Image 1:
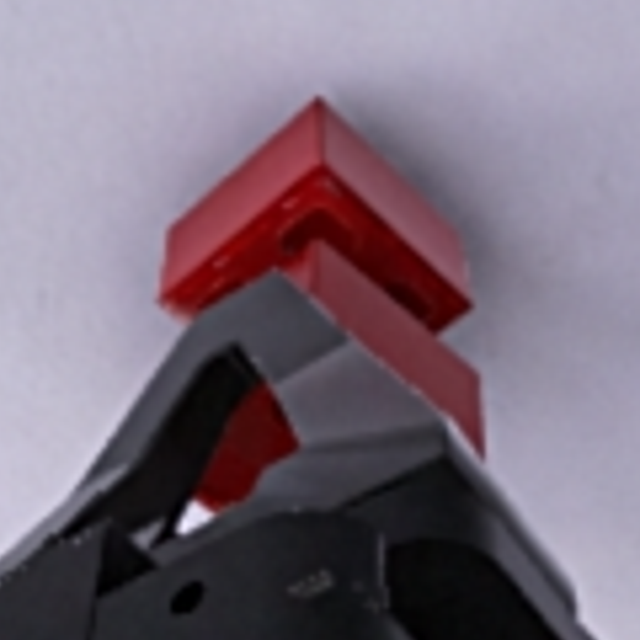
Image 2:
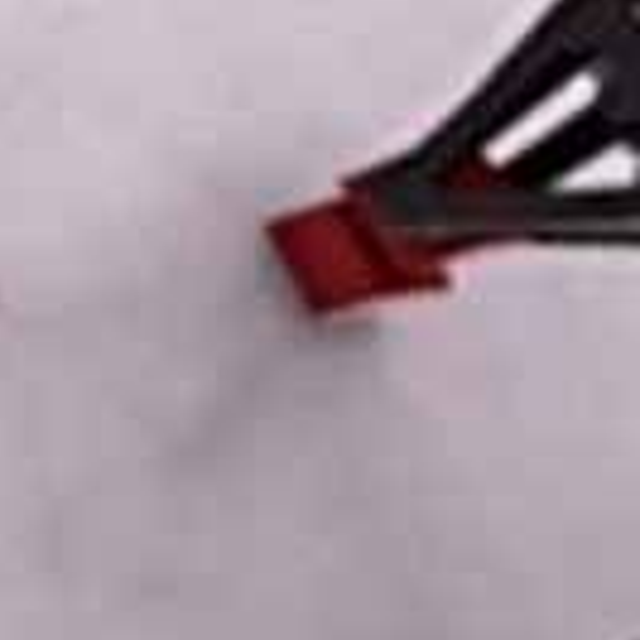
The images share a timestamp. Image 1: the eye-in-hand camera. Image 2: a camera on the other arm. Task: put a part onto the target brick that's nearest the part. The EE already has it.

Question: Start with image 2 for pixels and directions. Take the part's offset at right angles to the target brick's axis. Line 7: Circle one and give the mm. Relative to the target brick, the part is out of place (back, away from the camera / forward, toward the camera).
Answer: Forward, toward the camera, 5 mm

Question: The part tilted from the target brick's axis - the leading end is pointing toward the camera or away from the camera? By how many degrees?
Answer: Toward, 1°

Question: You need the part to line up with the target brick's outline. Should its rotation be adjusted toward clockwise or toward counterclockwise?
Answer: It should be adjusted toward clockwise.

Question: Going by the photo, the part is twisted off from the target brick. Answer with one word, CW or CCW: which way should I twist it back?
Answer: CW

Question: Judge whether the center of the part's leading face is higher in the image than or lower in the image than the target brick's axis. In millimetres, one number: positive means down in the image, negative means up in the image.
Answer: -5
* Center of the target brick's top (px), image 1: (316, 312)
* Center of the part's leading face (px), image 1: (321, 372)
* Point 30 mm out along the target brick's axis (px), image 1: (319, 454)
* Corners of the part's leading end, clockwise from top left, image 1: (160, 370), (318, 236), (483, 375), (323, 489)
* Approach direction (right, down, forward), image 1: [0.00, -0.63, 0.78]
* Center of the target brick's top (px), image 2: (400, 241)
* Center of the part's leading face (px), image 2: (399, 223)
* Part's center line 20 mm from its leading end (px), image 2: (480, 191)
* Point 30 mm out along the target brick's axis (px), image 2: (527, 202)
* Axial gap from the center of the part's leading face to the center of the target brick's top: 5 mm
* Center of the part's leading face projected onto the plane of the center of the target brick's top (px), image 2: (381, 229)
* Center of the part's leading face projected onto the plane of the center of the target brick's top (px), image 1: (320, 353)
